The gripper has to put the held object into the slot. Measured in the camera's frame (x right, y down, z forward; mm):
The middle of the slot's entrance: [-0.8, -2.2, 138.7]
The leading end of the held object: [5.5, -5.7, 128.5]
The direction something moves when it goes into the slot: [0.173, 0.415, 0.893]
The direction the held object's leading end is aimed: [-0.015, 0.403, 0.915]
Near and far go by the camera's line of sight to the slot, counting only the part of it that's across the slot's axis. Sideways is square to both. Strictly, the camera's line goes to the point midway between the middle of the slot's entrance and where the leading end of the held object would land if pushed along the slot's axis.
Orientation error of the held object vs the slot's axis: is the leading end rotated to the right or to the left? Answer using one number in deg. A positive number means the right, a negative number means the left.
-10
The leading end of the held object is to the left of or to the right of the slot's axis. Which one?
right
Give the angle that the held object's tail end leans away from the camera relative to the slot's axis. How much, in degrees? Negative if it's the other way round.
-4
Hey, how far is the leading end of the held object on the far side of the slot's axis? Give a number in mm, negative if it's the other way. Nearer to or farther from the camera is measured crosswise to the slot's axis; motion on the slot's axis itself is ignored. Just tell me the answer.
-3.4
